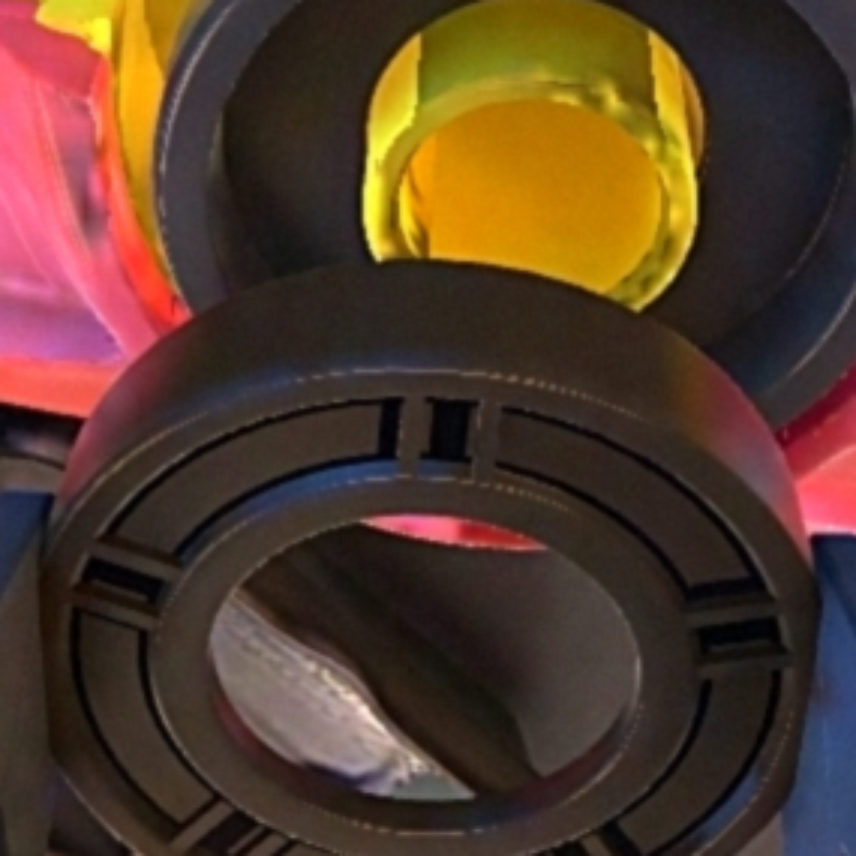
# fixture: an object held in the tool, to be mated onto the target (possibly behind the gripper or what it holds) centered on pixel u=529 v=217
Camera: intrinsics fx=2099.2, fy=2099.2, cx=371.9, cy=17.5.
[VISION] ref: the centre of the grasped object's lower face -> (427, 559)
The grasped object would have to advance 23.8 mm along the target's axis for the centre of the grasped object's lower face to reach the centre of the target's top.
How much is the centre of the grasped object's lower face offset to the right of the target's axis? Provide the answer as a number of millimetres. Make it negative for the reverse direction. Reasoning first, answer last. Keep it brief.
Leading end at (427, 559), target at (529, 217)
Gap along the axis ≈ 23.8 mm
Pushed straight on, it lands at (438, 278)
Its miss has a component of 90.4 px to the left
Scale that way ≈ 16.48 px/mm
Offset = 90.4 / 16.48 = 5.5 mm
Answer: -5.5
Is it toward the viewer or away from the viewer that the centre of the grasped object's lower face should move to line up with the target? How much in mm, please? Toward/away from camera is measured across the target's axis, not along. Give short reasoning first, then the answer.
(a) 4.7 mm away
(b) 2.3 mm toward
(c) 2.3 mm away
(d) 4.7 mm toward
Leading end at (427, 559), target at (529, 217)
Gap along the axis ≈ 23.8 mm
Pushed straight on, it lands at (438, 278)
Its miss has a component of 62.9 px away from the viewer
Scale that way ≈ 13.34 px/mm
Offset = 62.9 / 13.34 = 4.7 mm
Answer: d
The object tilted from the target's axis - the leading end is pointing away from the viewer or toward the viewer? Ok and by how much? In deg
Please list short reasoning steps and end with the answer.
If it were straight, the object would be seen about 45° from end-on
It's seen about 44° from end-on
Its tail end leans 45 - 44 = 1° toward the viewer, so its leading end points away from the viewer
Answer: Away, 1 degree
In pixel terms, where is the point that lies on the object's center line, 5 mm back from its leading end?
(424, 631)
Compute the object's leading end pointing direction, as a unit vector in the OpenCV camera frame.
[0.05, -0.49, 0.87]
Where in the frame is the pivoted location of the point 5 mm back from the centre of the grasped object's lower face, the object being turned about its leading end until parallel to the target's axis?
(424, 632)
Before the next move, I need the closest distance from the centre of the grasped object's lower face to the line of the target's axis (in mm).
7.2 mm
